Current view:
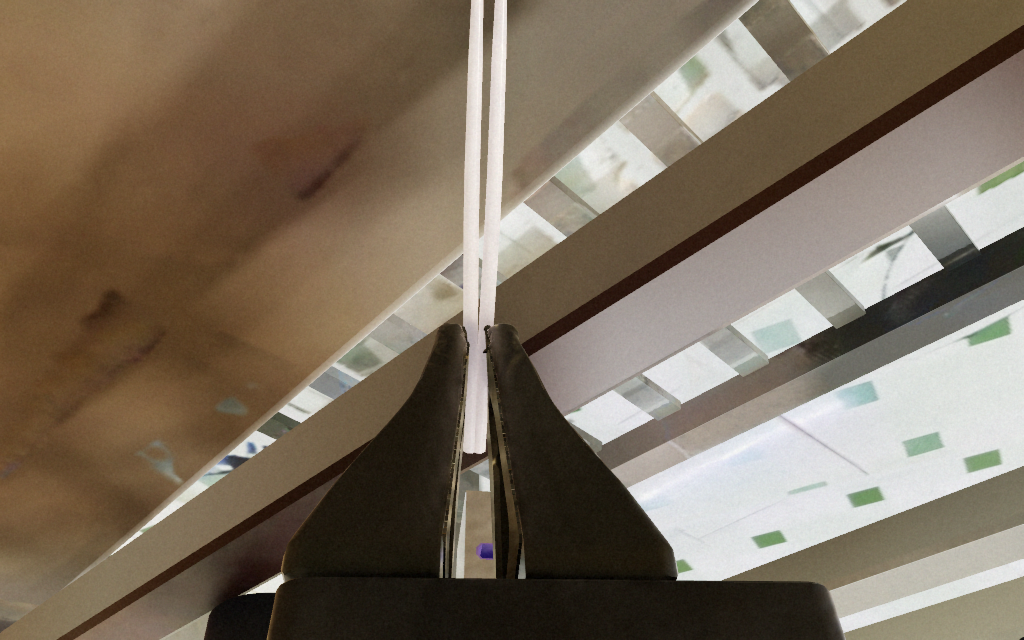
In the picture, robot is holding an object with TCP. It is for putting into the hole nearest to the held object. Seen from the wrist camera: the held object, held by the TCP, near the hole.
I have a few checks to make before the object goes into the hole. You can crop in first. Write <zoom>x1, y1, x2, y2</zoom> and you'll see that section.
<zoom>280, 290, 630, 640</zoom>
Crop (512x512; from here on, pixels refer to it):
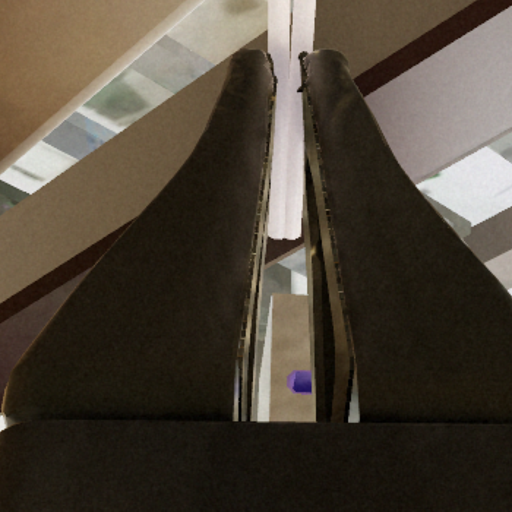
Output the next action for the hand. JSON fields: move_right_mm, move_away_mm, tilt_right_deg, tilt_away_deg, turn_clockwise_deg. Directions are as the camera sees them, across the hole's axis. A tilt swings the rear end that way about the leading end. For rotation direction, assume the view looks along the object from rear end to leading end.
{"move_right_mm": 8.3, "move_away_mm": 1.5, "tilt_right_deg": 7, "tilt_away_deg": -27, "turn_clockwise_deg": 0}
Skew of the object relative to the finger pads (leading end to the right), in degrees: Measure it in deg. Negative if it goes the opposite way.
0
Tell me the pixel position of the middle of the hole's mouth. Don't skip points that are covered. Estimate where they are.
(309, 382)
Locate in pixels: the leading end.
(284, 234)
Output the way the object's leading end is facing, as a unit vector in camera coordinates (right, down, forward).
[-0.04, 0.93, 0.35]
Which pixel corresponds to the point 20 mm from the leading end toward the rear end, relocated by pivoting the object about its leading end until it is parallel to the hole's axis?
(296, 153)
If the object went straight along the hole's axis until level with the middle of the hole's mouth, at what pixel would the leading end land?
(262, 381)
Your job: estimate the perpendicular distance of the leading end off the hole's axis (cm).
0.8
